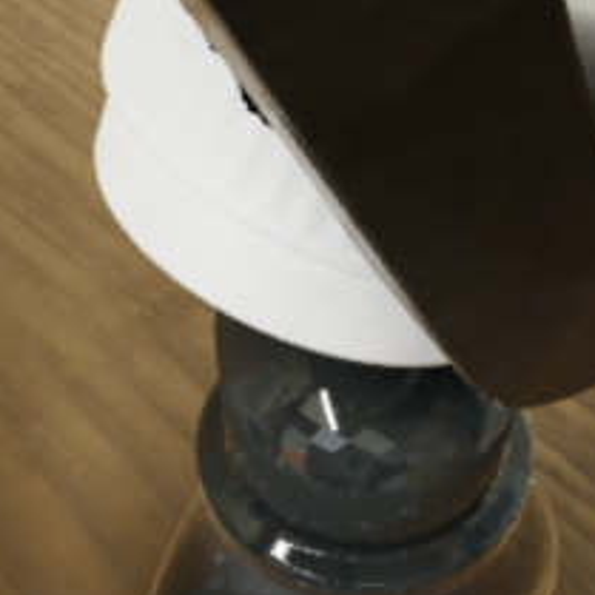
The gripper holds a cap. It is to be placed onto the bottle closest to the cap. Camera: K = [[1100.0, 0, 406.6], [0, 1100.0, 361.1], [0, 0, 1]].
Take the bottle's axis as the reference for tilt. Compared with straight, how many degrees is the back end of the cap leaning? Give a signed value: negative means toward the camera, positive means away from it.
+13°

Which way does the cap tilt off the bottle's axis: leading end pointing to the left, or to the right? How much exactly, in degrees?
left, 19°

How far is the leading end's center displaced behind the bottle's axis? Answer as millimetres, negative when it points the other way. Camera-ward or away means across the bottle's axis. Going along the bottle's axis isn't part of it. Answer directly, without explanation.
-3
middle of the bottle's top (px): (373, 325)
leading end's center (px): (320, 215)
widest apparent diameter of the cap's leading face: 459 px
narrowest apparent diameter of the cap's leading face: 230 px
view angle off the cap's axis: 60°
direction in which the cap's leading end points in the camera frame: [-0.39, 0.73, 0.57]
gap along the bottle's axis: 14 mm
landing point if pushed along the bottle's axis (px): (319, 352)
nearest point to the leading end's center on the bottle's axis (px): (382, 187)
